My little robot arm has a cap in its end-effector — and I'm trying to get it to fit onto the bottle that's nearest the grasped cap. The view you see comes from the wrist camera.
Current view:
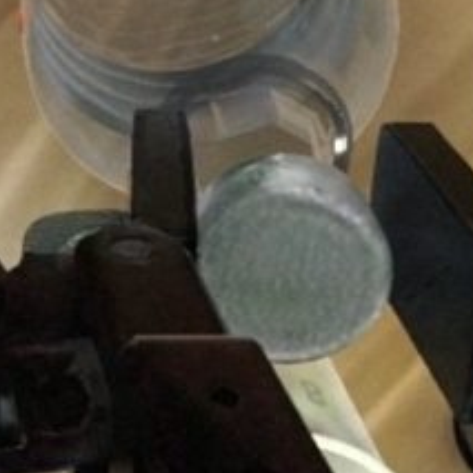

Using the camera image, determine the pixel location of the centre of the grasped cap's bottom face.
(280, 239)

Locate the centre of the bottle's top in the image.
(262, 184)

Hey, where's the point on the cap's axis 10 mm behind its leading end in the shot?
(293, 283)

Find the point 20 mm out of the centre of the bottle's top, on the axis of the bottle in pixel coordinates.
(293, 279)

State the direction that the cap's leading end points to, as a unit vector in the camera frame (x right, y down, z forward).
[-0.02, -0.36, 0.93]

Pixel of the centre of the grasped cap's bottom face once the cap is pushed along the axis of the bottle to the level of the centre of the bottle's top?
(274, 221)

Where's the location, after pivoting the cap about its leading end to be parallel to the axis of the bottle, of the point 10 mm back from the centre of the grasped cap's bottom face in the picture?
(295, 287)

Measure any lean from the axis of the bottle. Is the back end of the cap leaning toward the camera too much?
Yes

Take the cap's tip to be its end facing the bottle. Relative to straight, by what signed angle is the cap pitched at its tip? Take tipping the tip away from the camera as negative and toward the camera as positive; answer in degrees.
-4°

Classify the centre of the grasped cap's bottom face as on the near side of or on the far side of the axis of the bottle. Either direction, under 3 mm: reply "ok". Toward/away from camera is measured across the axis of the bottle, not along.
Far side
